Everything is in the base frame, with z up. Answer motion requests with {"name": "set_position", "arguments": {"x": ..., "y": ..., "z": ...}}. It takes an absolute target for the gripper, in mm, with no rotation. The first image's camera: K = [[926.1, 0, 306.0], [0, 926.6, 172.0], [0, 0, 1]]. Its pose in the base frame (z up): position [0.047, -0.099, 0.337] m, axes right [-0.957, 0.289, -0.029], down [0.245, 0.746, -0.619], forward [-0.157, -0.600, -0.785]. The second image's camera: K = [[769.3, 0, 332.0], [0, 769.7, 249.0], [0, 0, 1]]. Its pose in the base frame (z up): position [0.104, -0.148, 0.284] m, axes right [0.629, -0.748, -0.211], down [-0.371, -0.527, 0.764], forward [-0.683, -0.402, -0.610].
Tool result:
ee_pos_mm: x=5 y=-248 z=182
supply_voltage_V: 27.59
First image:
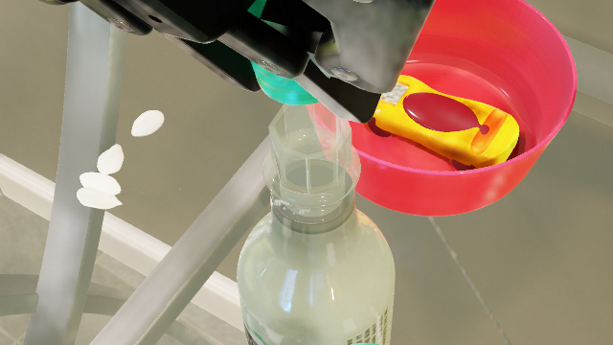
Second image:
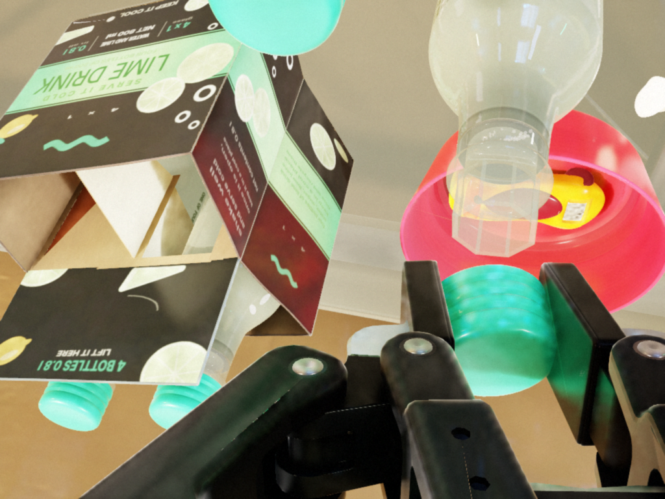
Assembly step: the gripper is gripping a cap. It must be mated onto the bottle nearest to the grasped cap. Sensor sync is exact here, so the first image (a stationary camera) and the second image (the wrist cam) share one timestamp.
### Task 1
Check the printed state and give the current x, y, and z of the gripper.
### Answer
x=5 y=-248 z=182

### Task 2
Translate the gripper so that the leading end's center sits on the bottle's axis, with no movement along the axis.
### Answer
{"name": "set_position", "arguments": {"x": 7, "y": -247, "z": 182}}

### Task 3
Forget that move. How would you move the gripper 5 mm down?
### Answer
{"name": "set_position", "arguments": {"x": 5, "y": -248, "z": 177}}
